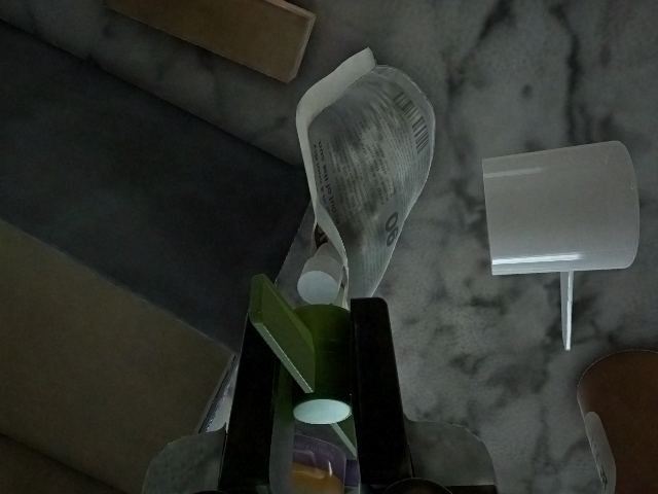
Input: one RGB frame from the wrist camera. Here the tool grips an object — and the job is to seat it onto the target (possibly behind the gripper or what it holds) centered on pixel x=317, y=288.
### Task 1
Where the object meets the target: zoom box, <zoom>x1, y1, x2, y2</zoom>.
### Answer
<zoom>230, 260, 440, 470</zoom>
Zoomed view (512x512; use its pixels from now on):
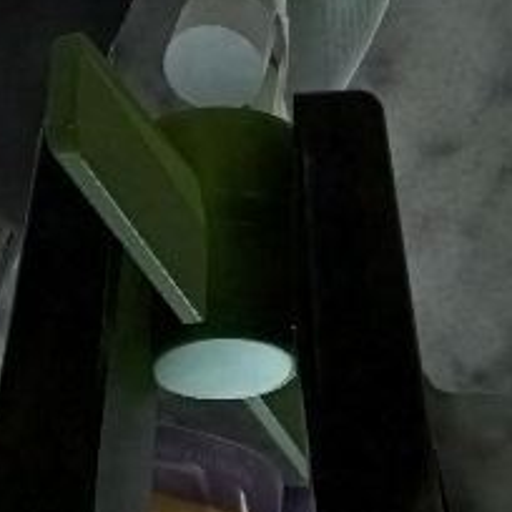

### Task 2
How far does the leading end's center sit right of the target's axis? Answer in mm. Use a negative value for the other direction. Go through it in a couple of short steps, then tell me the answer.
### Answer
Leading end at (217,148), target at (213,69)
Gap along the axis ≈ 12.9 mm
Pushed straight on, it lands at (242,69)
Its miss has a component of 27.3 px right
Scale that way ≈ 10.46 px/mm
Offset = 27.3 / 10.46 = 2.6 mm
So: 2.6

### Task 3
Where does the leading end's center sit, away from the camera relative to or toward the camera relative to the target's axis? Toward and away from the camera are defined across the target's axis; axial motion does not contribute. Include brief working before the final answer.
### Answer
Leading end at (217,148), target at (213,69)
Gap along the axis ≈ 12.9 mm
Pushed straight on, it lands at (242,69)
Its miss has a component of 9.6 px toward the camera
Scale that way ≈ 8.62 px/mm
Offset = 9.6 / 8.62 = 1.1 mm
So: Toward

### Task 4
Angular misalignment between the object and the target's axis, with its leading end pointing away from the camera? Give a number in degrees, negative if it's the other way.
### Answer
-17

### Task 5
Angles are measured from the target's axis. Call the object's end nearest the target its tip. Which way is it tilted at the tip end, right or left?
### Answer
left

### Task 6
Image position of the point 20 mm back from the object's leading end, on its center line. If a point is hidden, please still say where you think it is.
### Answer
(219,365)

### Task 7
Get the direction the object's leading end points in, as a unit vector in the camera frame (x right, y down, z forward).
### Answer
[-0.02, -0.76, 0.65]

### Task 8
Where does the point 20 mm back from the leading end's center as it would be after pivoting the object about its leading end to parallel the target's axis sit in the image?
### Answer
(167,305)

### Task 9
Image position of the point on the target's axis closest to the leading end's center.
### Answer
(186,148)
